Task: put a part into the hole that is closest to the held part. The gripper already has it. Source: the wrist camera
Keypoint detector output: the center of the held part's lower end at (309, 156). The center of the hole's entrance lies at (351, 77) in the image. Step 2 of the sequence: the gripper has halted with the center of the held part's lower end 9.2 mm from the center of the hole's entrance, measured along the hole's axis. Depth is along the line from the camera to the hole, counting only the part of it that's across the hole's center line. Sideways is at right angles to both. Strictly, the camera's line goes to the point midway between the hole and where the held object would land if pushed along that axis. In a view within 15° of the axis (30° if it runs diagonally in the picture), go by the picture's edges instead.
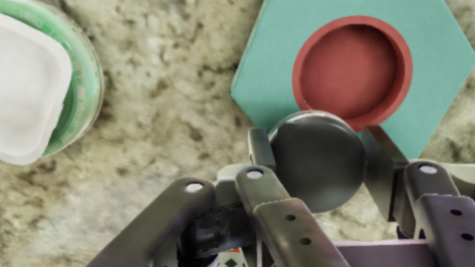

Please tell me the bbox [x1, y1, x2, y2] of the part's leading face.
[262, 110, 358, 200]

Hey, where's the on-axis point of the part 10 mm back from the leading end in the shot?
(314, 164)

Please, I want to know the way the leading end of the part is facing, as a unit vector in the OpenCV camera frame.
[0.02, -0.29, 0.96]

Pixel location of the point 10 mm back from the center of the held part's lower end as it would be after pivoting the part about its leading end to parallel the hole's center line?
(313, 167)

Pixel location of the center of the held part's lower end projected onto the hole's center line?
(357, 83)

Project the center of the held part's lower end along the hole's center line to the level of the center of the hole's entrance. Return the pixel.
(306, 148)

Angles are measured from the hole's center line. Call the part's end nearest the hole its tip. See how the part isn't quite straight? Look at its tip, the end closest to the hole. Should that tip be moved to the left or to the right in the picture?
Right

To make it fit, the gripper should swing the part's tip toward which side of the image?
Right

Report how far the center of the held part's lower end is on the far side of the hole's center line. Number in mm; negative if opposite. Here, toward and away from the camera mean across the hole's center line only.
17.4

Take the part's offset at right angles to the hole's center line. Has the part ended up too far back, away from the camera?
Yes

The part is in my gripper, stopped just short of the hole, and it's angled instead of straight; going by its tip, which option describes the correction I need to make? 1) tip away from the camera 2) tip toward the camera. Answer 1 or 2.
2

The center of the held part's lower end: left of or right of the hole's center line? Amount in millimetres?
left, 30.8 mm

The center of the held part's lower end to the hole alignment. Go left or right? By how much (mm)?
right, 30.8 mm

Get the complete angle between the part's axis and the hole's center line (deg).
5°
